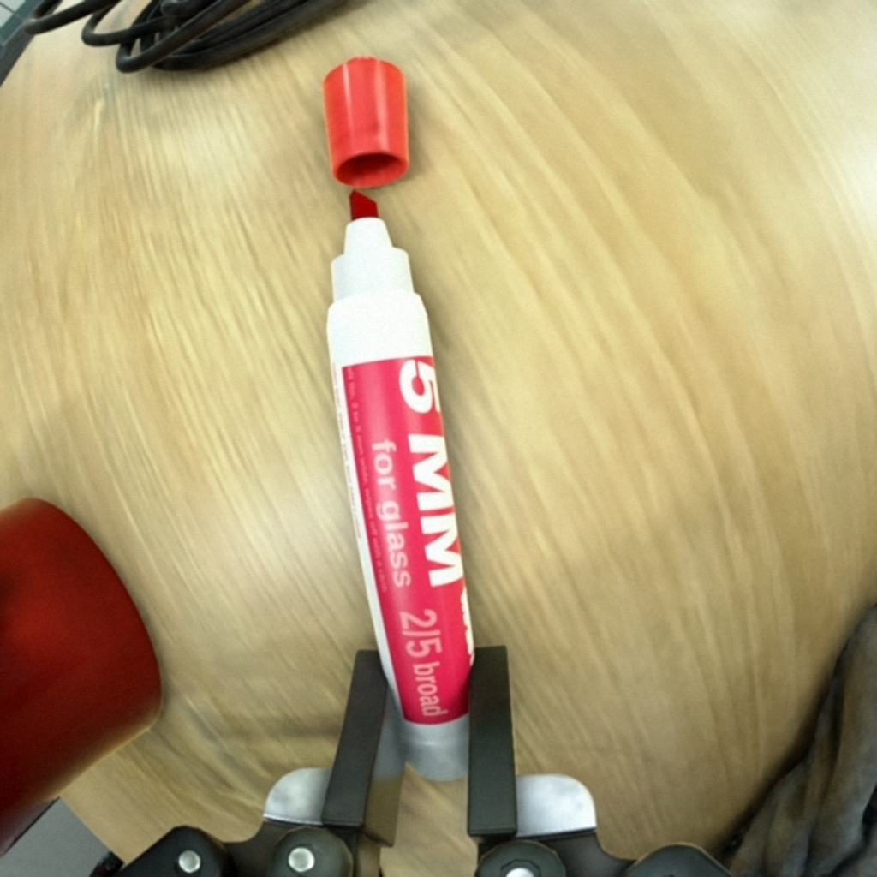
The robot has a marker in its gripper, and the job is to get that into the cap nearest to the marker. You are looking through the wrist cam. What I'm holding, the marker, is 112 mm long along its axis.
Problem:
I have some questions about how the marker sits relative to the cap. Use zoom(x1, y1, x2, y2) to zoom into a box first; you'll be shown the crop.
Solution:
zoom(210, 100, 580, 470)
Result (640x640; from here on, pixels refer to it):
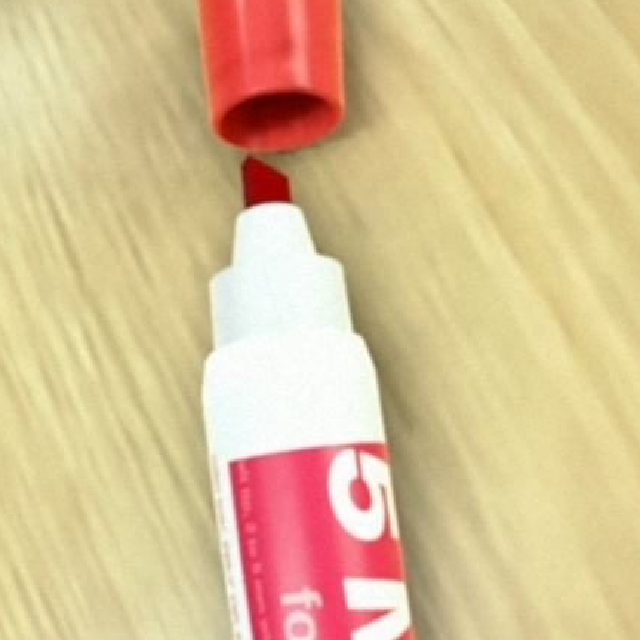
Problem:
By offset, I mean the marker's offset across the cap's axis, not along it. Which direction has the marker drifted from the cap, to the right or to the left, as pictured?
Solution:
It has drifted to the left.
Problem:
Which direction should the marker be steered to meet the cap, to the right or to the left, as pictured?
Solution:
It should be steered to the right.
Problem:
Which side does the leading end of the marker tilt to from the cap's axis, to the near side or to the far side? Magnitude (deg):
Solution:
0°
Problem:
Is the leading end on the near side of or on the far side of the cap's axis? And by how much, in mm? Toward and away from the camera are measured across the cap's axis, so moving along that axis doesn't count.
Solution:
8 mm to the near side
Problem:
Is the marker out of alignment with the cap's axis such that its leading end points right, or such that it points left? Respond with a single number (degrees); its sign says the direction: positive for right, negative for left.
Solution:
-1
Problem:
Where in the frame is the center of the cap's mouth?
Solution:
(277, 121)
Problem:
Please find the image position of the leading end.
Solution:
(255, 160)
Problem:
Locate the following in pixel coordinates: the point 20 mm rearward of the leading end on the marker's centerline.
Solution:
(276, 346)
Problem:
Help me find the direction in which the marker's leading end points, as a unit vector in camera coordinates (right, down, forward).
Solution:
[-0.13, -0.99, -0.10]
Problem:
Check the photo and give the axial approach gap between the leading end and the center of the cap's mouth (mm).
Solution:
9
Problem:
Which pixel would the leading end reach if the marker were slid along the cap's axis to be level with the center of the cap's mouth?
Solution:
(250, 90)
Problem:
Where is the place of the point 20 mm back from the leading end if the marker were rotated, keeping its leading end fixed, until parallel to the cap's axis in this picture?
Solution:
(271, 346)
